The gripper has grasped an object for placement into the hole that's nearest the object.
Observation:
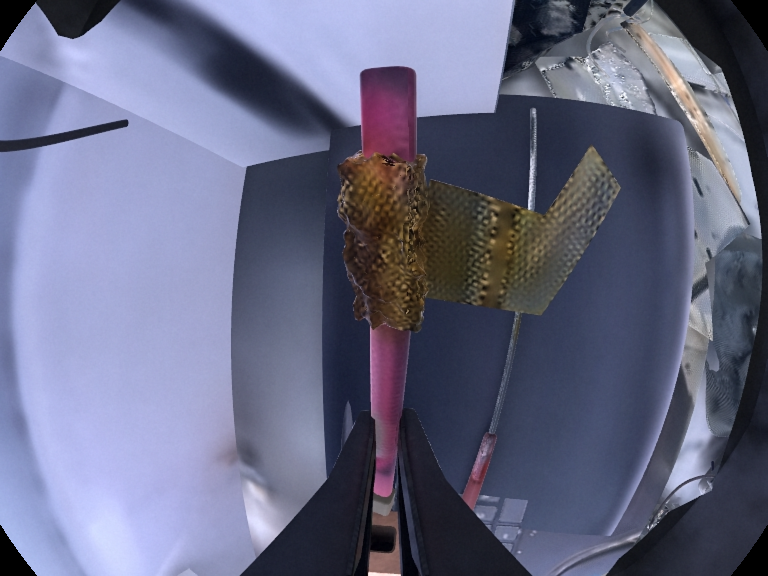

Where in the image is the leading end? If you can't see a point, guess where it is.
(382, 506)
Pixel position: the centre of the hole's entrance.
(379, 538)
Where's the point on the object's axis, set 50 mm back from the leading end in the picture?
(383, 471)
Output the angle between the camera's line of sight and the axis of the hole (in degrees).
16.0 deg
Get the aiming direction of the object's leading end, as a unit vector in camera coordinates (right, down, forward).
[-0.02, 0.84, 0.54]
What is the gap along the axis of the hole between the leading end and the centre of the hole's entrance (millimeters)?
16.6 mm
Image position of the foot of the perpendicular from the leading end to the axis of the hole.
(378, 530)
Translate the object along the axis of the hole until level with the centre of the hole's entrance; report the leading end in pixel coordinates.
(383, 516)
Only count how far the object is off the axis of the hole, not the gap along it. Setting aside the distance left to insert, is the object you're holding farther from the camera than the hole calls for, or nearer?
Farther
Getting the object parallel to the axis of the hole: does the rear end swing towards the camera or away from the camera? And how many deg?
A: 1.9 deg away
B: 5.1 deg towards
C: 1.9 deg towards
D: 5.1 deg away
D
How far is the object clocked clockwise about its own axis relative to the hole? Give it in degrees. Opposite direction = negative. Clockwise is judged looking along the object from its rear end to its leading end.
+18.0
